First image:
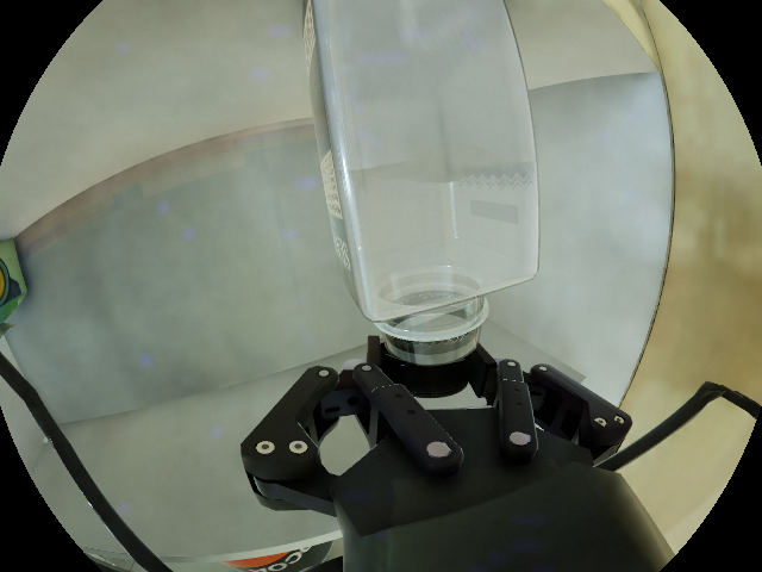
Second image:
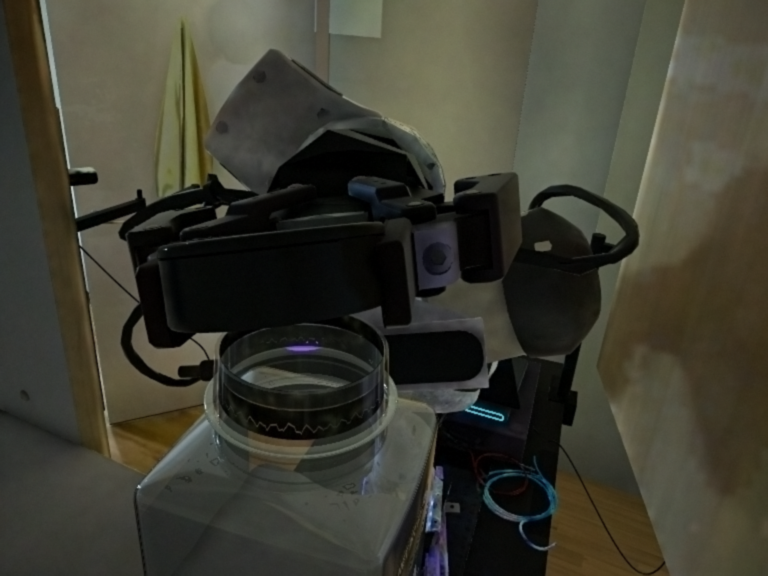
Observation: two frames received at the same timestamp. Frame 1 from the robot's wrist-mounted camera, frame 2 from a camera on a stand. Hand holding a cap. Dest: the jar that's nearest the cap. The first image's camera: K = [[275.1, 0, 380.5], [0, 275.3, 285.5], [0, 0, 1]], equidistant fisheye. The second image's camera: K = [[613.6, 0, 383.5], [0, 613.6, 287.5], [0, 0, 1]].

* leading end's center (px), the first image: [425, 348]
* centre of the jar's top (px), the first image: [432, 335]
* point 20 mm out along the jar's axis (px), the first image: [433, 366]
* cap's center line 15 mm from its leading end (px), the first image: [423, 372]
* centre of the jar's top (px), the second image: [303, 344]
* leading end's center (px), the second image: [283, 311]
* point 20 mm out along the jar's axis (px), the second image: [303, 280]
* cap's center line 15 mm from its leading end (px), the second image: [275, 251]
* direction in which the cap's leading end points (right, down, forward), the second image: [0.11, 0.99, 0.10]
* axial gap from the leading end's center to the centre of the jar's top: 17.8 mm
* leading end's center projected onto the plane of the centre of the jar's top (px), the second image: [284, 371]
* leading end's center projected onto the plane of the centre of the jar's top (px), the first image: [423, 322]

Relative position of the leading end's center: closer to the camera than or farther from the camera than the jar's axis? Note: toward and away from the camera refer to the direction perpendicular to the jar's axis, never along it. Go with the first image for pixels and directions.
farther

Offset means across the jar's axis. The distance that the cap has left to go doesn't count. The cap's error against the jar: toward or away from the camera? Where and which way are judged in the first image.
Away

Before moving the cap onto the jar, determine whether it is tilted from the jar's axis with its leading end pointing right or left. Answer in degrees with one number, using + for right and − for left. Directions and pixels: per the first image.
+8

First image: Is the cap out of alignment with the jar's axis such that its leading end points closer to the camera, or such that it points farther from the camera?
farther

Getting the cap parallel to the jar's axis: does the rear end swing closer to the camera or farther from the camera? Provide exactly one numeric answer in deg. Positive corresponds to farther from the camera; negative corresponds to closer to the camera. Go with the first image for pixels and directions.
+20

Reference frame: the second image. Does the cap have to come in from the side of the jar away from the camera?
No

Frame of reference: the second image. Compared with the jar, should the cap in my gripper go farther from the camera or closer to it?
It should go farther from the camera.

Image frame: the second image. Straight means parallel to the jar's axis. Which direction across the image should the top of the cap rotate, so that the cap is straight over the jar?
Right

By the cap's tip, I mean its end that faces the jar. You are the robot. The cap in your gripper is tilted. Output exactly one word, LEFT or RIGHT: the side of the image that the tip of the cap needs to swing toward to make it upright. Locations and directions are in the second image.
LEFT
